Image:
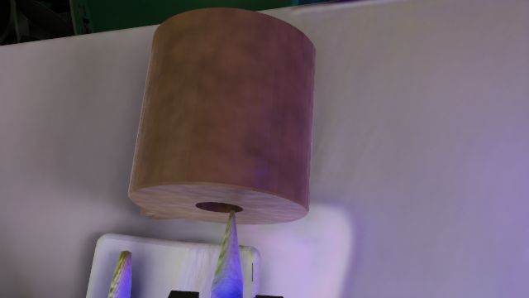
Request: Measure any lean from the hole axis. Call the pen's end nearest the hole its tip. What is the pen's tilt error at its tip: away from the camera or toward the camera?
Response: The tip is off by 16° away from the camera.
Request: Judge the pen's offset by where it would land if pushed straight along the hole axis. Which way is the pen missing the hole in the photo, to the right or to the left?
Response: It's missing it to the right.
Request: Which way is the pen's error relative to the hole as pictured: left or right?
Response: Right
